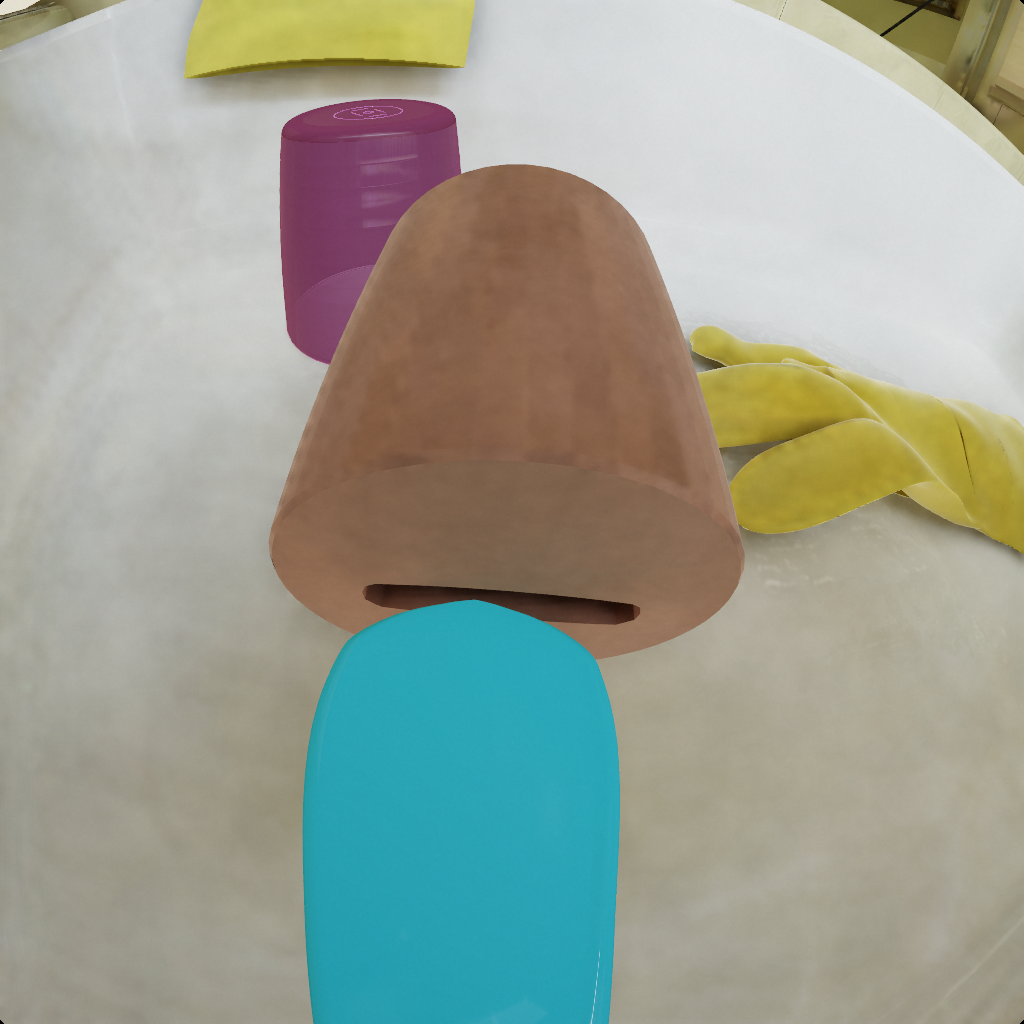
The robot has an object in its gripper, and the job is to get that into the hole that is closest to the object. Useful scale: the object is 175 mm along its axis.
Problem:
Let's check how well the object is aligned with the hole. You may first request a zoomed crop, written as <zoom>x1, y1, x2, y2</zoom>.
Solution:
<zoom>60, 394, 690, 1024</zoom>
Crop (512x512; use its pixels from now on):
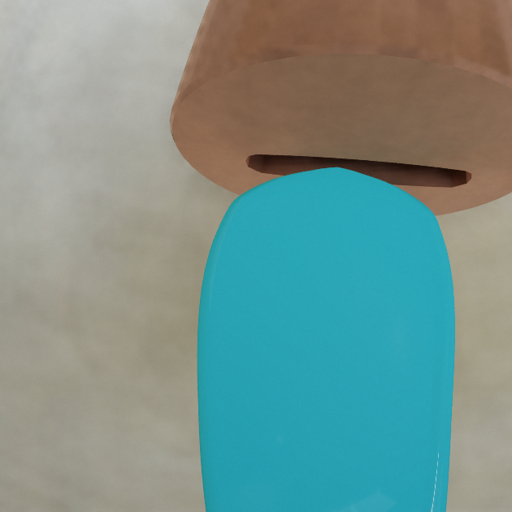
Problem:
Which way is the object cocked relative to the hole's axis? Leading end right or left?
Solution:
left
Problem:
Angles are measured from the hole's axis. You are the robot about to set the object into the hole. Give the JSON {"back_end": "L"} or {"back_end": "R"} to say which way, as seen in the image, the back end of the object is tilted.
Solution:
{"back_end": "R"}
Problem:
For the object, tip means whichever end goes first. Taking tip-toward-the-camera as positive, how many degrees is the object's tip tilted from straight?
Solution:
-8 degrees
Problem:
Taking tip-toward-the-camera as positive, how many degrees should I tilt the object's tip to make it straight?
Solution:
8 degrees
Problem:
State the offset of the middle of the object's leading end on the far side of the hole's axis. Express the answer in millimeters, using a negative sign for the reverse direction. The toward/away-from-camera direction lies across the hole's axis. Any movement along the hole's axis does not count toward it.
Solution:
-0.3
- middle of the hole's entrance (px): [361, 171]
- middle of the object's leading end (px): [334, 176]
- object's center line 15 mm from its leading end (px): [331, 304]
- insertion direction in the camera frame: [0.03, -0.84, 0.54]
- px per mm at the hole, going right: 8.5
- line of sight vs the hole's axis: 68°
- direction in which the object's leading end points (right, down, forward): [-0.01, -0.76, 0.65]
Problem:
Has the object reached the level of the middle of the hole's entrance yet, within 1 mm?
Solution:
yes
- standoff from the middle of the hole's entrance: 0.9 mm
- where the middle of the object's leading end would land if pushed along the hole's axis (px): [335, 169]
